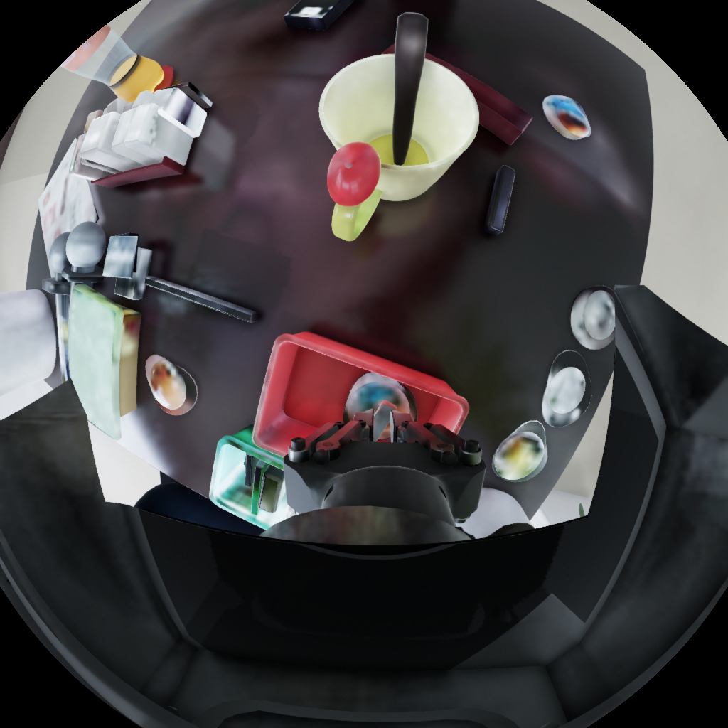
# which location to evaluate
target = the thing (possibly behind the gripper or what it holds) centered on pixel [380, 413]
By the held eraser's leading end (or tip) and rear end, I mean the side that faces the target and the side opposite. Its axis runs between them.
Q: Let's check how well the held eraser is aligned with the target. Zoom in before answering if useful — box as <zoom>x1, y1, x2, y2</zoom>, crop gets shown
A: <zoom>320, 380, 420, 480</zoom>
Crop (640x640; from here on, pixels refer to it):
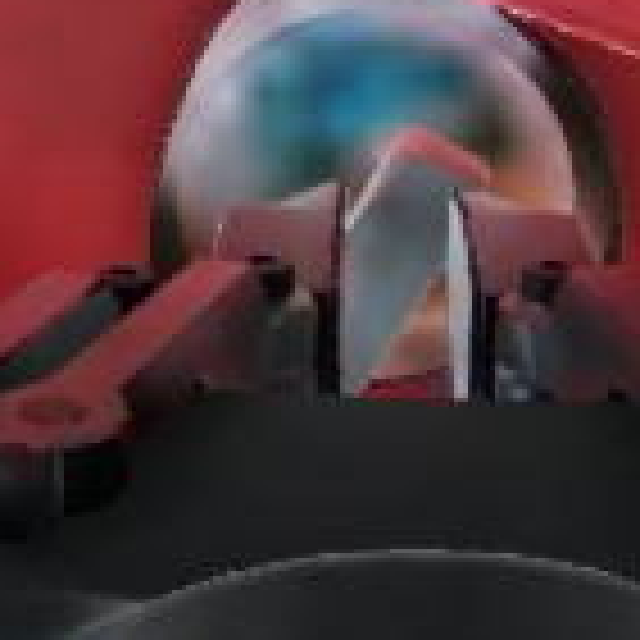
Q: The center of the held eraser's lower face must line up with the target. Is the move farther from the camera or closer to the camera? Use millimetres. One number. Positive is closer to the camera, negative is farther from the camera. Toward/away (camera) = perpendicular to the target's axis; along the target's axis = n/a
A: 0
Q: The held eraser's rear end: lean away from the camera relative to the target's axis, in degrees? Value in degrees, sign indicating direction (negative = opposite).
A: 3
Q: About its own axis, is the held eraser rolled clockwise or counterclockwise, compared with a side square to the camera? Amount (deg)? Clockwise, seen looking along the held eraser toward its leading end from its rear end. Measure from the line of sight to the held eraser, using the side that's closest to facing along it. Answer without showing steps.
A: Clockwise, 27°
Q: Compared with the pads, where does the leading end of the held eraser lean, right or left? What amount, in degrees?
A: Right, 1°
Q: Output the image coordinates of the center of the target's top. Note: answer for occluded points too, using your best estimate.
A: [385, 212]
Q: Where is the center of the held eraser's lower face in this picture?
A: [381, 249]
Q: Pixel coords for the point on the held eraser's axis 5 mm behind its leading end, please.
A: [380, 267]
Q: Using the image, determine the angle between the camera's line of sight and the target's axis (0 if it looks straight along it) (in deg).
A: 23°
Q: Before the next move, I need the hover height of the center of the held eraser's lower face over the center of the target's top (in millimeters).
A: 13 mm
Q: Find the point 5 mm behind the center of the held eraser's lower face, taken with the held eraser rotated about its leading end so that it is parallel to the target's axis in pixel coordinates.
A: [380, 265]
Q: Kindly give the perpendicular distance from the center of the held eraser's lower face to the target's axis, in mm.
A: 0 mm
